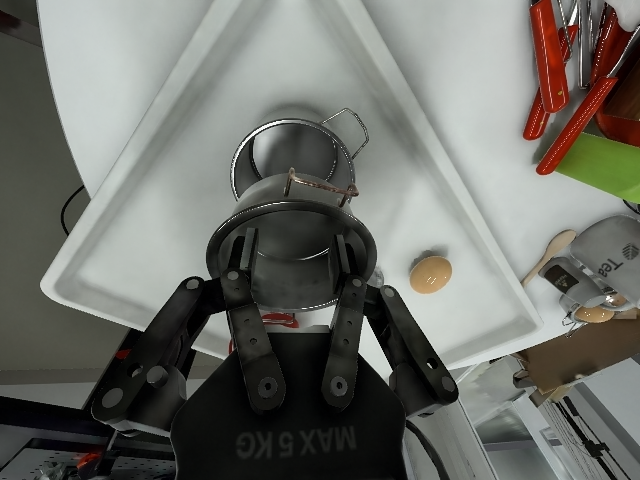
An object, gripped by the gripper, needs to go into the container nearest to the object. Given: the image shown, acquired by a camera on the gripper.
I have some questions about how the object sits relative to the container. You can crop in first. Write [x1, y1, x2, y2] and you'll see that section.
[170, 40, 420, 290]
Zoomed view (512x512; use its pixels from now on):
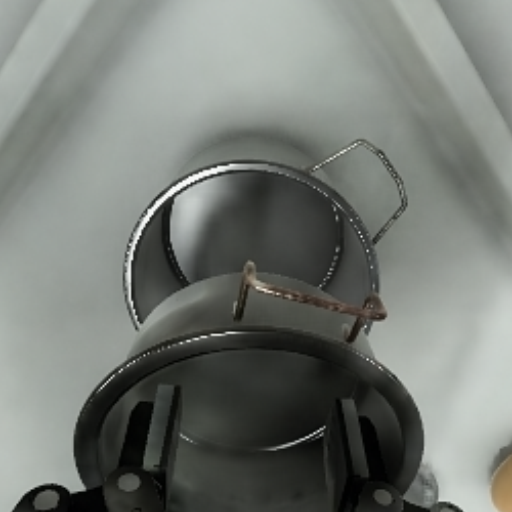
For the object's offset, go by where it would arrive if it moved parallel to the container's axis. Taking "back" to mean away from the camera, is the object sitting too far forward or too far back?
too far back
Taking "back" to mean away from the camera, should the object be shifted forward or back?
forward
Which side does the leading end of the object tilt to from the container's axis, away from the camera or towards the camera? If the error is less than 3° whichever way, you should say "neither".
Towards
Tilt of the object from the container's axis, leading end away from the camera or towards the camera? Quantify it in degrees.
Towards, 6°
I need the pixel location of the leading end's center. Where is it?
(254, 375)
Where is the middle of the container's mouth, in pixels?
(255, 299)
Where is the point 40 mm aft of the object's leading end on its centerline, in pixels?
(255, 458)
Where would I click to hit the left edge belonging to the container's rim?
(133, 297)
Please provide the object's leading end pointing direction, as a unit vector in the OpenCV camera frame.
[-0.08, -0.69, 0.72]
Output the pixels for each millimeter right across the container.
2.6
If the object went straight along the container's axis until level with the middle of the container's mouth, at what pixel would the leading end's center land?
(254, 341)
